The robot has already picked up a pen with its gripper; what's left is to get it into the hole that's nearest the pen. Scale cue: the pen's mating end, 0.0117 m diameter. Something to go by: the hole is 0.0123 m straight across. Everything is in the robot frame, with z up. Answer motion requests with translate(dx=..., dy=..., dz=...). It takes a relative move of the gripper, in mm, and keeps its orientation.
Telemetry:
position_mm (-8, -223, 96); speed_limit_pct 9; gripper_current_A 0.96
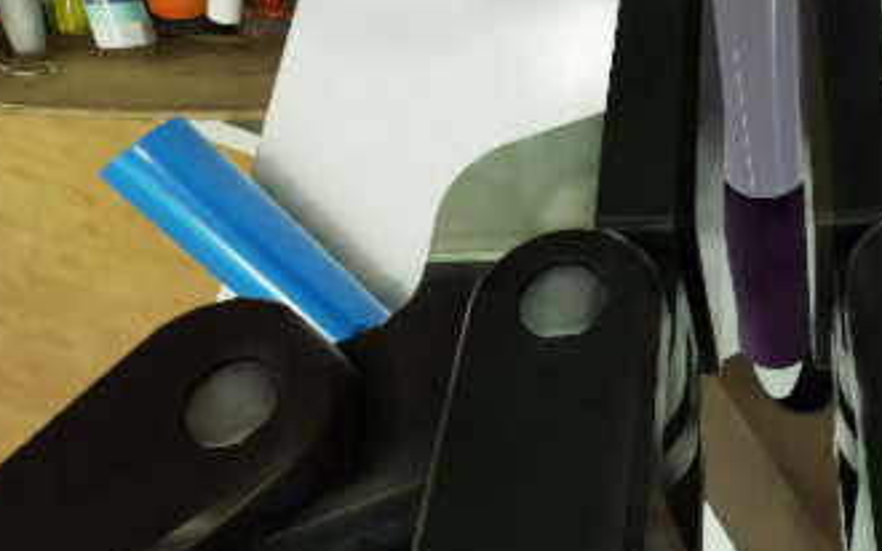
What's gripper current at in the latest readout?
0.96 A
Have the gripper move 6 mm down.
translate(dx=0, dy=0, dz=-6)
